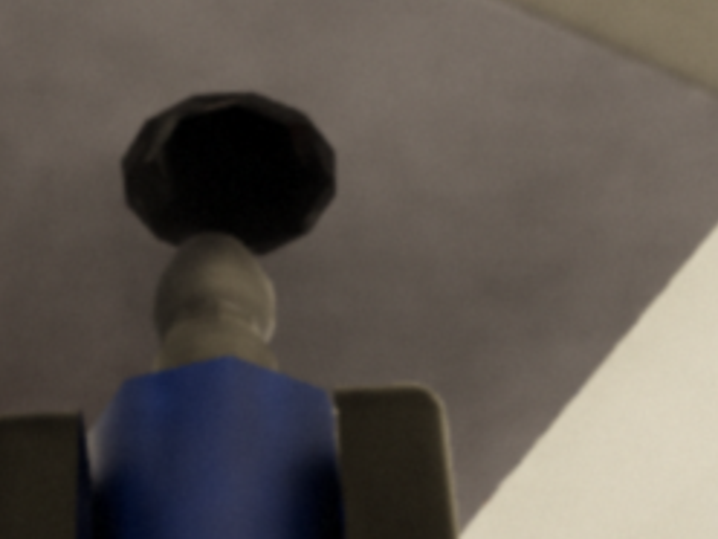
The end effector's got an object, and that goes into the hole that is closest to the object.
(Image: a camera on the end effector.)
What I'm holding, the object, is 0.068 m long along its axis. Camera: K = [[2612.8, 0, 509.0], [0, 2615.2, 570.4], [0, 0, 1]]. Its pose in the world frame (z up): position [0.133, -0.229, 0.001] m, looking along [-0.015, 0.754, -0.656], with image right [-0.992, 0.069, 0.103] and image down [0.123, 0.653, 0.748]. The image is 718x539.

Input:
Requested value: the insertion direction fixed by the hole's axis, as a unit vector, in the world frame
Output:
[0.00, 0.00, -1.00]

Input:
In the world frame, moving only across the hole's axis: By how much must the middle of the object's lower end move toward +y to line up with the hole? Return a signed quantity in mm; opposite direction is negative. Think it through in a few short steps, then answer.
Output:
Move to the right ≈ 1.5 mm, along [-0.99, 0.12, 0.00]
Move away from the viewer ≈ 2.4 mm, along [0.12, 0.99, 0.00]
y: 1.5 × 0.12 + 2.4 × 0.99 = 2.6 mm
So: 2.6

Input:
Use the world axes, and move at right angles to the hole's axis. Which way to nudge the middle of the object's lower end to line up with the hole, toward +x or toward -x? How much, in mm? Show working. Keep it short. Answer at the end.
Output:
Move to the right ≈ 1.5 mm, along [-0.99, 0.12, 0.00]
Move away from the viewer ≈ 2.4 mm, along [0.12, 0.99, 0.00]
x: 1.5 × -0.99 + 2.4 × 0.12 = -1.2 mm
So: -x, 1.2 mm

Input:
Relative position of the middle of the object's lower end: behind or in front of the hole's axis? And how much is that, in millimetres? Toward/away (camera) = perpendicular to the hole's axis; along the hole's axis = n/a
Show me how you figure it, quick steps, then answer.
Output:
Leading end at [212, 257], hole at [229, 177]
Gap along the axis ≈ 11.2 mm
Pushed straight in, it lands at [207, 151]
Its miss has a component of 26.8 px toward the viewer
Scale that way ≈ 11.03 px/mm
Offset = 26.8 / 11.03 = 2.4 mm
So: in front, 2.4 mm

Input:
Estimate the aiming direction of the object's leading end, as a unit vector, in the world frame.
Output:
[-0.01, -0.01, -1.00]

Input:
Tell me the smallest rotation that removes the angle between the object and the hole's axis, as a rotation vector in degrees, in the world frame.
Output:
[0, -1, 0]
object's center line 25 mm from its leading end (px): [219, 532]
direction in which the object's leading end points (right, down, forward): [-0.09, -0.75, 0.65]
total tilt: 1 degree
